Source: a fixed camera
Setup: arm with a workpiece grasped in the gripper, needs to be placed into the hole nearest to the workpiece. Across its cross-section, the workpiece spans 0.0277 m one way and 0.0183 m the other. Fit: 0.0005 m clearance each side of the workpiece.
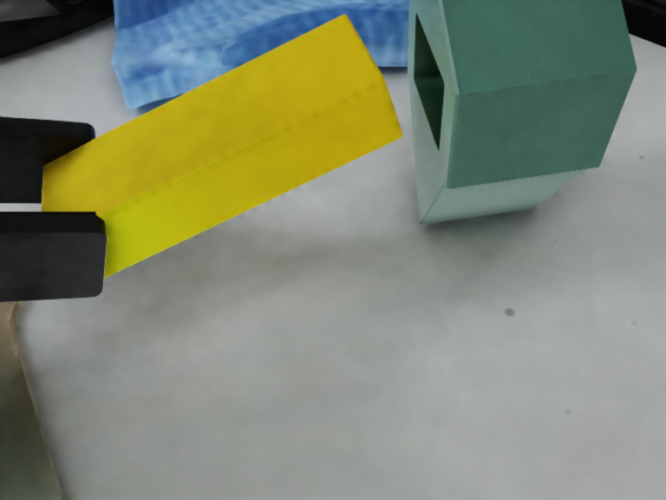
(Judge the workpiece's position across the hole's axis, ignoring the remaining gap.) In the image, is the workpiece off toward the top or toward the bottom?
Top

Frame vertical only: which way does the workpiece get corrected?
Toward the bottom

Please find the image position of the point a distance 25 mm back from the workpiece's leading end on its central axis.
(278, 121)

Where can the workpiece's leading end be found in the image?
(375, 74)

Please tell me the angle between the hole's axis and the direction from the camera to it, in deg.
78.4

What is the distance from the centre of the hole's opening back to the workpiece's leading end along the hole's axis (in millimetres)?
12.3

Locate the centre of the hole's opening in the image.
(427, 81)

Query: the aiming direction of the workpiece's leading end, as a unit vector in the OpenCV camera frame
[0.91, -0.42, -0.09]

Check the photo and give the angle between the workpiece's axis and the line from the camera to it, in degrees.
84.6

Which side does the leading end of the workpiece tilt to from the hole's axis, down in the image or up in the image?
up

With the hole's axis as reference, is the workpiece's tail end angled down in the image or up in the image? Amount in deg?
17.3 deg down

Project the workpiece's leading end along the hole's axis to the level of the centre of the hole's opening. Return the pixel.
(427, 66)
